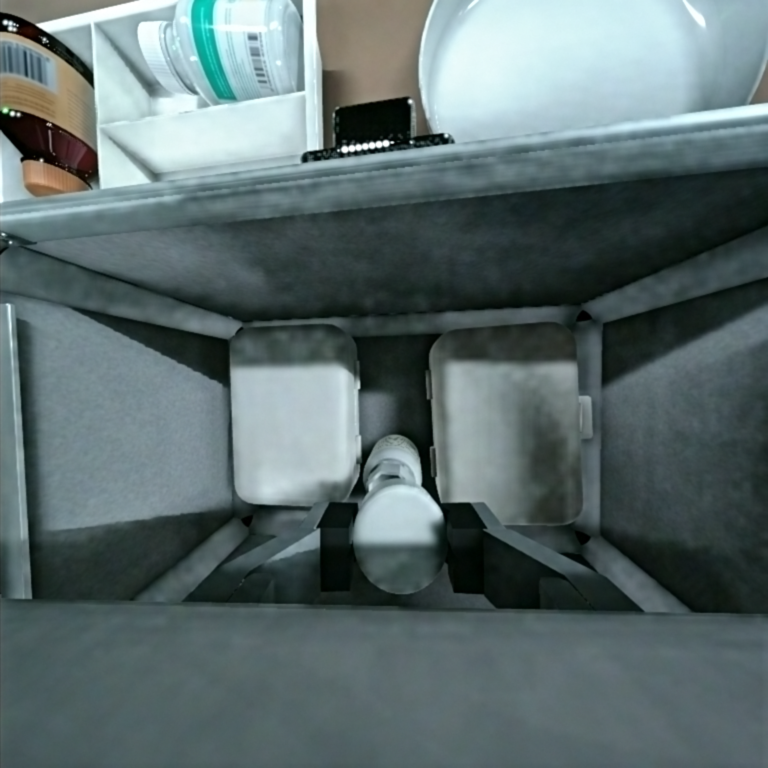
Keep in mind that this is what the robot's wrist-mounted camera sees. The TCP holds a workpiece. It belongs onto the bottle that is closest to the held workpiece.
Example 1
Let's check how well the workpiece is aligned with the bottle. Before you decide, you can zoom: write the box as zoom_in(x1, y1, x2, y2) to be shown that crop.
zoom_in(310, 400, 500, 590)
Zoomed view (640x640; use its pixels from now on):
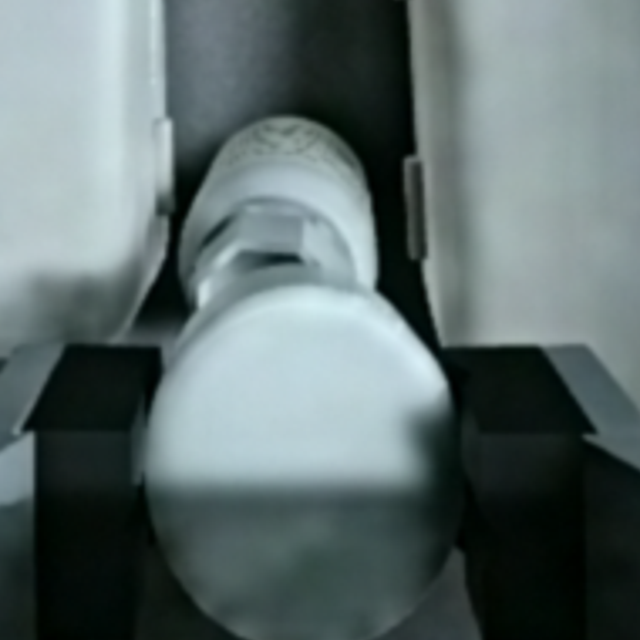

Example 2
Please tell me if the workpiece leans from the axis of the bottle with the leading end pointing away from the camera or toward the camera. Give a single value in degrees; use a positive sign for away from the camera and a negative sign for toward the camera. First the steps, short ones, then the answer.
Leading end at (297, 409)
10 mm back along its center line: (302, 445)
If it were straight, that would be at (292, 476)
The difference has a component of 28.7 px toward the camera
At about 10.25 px/mm, that's 28.7 / 10.25 = 2.8 mm
Its tail end leans asin(2.8 / 10) = 16° that way, so its leading end points away from the camera
So: 16

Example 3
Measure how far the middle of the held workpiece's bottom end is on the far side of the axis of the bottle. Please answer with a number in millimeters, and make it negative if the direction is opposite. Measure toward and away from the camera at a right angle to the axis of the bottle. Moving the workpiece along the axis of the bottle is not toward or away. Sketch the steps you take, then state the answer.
Leading end at (297, 409), bottle at (266, 320)
Gap along the axis ≈ 25.9 mm
Pushed straight on, it lands at (305, 294)
Its miss has a component of 31.7 px toward the camera
Scale that way ≈ 6.91 px/mm
Offset = 31.7 / 6.91 = 4.6 mm
So: -4.6

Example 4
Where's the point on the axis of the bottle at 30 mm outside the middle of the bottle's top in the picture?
(242, 469)

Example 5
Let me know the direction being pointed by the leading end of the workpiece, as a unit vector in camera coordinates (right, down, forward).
[0.01, 0.24, 0.97]

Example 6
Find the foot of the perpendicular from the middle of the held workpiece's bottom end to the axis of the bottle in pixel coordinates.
(246, 442)
